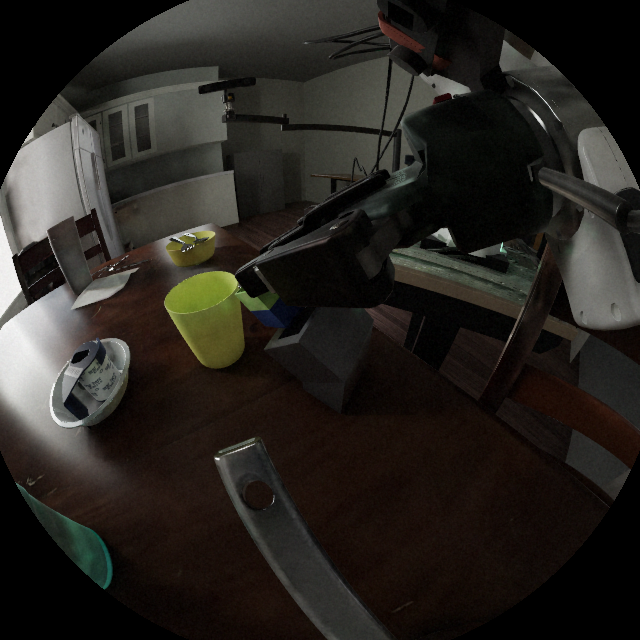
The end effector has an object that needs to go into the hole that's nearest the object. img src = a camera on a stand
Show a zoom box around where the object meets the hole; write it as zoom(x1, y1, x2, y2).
zoom(260, 260, 370, 370)
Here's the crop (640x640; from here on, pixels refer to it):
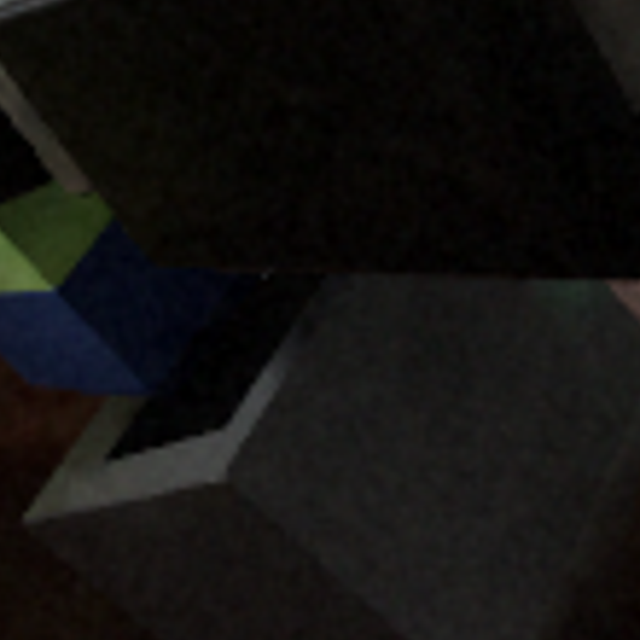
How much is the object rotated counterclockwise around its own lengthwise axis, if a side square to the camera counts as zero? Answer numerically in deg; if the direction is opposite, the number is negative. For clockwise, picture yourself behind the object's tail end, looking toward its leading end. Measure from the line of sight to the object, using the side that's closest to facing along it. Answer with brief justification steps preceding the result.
Across its leading end, its midline runs from [120, 397] to [221, 257]
Square to the camera, that would run from [103, 389] to [241, 262]
So it's rolled about 25° counterclockwise
Answer: 25
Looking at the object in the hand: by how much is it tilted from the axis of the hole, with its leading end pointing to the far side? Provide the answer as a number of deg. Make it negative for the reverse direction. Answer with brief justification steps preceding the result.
If it were straight, the object would be seen about 76° from end-on
It's seen about 65° from end-on
Its tail end leans 76 - 65 = 11° to the near side, so its leading end points to the far side
Answer: 11
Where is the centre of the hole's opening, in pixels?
[221, 355]
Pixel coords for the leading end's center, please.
[172, 325]
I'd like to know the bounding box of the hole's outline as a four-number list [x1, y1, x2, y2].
[101, 239, 349, 464]
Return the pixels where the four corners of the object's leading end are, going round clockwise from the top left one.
[169, 261], [280, 253], [175, 400], [70, 394]
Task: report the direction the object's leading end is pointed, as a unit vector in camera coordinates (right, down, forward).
[0.55, 0.66, 0.51]
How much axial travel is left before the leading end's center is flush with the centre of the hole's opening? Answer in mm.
4.7 mm
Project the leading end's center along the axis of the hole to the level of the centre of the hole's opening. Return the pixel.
[195, 347]
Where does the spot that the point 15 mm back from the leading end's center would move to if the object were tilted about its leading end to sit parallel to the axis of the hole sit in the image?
[96, 253]
